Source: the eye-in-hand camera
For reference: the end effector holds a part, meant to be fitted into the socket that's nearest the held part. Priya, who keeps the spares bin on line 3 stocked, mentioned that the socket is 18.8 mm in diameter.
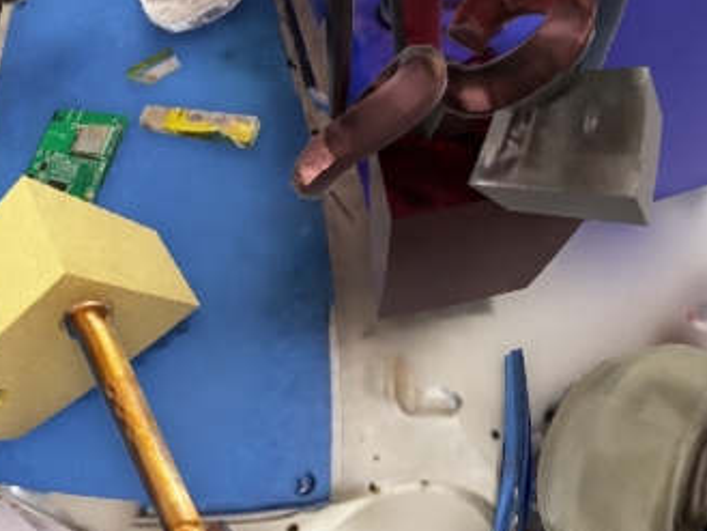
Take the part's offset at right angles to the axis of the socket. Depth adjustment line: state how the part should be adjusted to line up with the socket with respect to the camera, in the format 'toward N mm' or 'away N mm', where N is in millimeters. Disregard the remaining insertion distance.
away 7.0 mm
